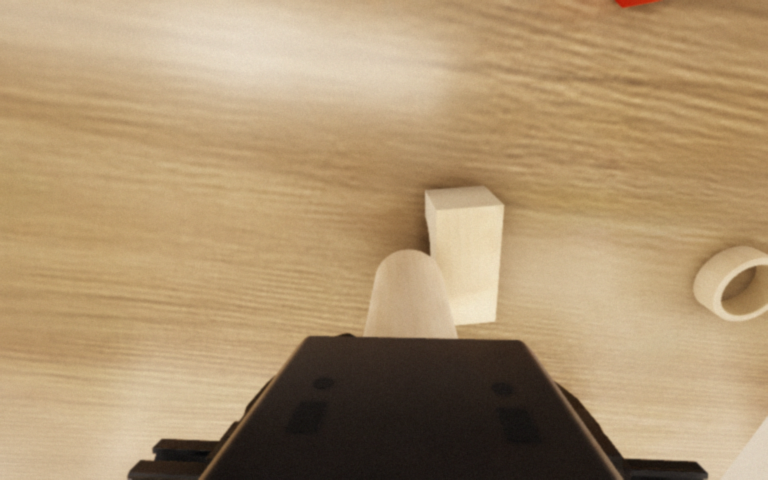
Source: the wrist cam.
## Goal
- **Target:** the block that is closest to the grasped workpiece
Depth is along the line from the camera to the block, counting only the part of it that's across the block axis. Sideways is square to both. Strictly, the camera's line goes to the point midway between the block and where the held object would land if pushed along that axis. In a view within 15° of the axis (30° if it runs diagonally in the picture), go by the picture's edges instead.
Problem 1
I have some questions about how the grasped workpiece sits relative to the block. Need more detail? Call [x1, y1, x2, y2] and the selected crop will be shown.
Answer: [230, 70, 570, 410]
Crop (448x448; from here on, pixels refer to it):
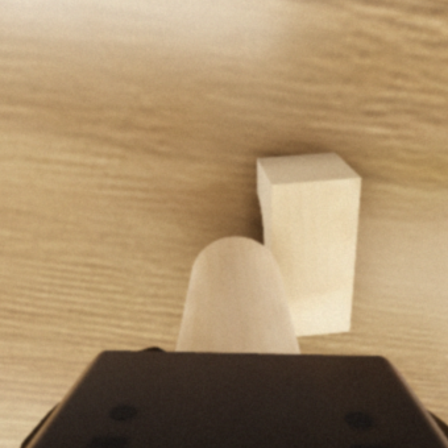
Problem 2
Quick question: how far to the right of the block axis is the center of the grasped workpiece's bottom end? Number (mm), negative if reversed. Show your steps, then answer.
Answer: Leading end at (235, 277), block at (313, 263)
Gap along the axis ≈ 5.5 mm
Pushed straight on, it lands at (233, 269)
Its miss has a component of 77.0 px to the left
Scale that way ≈ 2.89 px/mm
Offset = 77.0 / 2.89 = 26.6 mm
=> -26.6
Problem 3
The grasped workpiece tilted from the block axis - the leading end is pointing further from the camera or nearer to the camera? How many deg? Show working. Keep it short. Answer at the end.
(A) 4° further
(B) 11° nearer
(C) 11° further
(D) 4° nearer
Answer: Leading end at (235, 277)
30 mm back along its center line: (236, 317)
If it were straight, that would be at (248, 331)
The difference has a component of 16.0 px nearer to the camera
At about 2.91 px/mm, that's 16.0 / 2.91 = 5.5 mm
Its rear end leans asin(5.5 / 30) = 11° that way, so its leading end points further from the camera
=> C
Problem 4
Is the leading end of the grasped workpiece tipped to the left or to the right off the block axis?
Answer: Right
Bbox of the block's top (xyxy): [271, 177, 361, 339]
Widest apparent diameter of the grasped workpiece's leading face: 88 px
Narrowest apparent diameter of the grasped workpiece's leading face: 82 px
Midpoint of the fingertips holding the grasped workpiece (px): (240, 410)
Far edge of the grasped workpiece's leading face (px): (250, 315)
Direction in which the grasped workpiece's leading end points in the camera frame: [0.05, -0.28, 0.96]
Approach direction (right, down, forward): [-0.07, -0.42, 0.91]
